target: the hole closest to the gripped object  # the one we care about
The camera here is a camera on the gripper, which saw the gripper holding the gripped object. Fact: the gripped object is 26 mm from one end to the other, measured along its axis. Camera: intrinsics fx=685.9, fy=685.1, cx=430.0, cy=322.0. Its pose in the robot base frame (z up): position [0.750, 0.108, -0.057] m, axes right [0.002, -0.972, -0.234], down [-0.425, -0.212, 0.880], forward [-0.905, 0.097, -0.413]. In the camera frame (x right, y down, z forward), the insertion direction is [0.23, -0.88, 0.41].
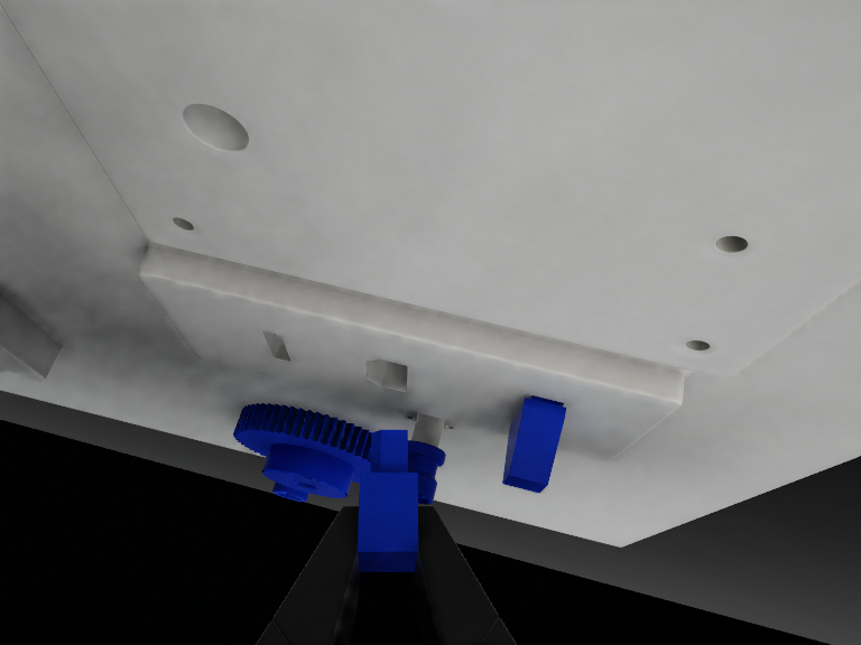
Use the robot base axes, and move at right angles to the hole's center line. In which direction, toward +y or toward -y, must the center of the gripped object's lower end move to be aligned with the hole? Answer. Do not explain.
+y

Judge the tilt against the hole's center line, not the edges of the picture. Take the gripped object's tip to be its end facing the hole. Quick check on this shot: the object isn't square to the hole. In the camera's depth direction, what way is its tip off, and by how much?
Away from the camera, 7°

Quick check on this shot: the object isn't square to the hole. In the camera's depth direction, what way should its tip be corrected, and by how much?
Toward the camera, 7°

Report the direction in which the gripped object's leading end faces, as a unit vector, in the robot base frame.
[-0.09, 0.25, -0.96]

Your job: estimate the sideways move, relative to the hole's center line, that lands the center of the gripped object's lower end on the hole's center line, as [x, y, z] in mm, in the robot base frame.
[-0.4, 5.1, 0.0]

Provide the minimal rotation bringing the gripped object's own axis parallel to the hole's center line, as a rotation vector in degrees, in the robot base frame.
[-14, -5, 0]

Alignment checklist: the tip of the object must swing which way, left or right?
right

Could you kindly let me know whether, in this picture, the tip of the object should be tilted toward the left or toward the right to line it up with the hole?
The tip should be tilted toward the right.

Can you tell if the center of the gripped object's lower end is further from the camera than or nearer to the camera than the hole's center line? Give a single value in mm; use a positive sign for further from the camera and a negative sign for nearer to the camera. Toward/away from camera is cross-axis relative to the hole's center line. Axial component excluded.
-1.1
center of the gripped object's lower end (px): (389, 443)
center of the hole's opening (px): (385, 375)
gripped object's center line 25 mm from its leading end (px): (387, 556)
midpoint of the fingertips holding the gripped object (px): (393, 514)
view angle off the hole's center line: 71°
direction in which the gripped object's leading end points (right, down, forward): [-0.02, -0.86, 0.51]
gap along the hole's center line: 15.9 mm
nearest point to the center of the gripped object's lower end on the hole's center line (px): (367, 438)
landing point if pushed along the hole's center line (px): (406, 379)
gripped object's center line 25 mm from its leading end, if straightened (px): (358, 554)
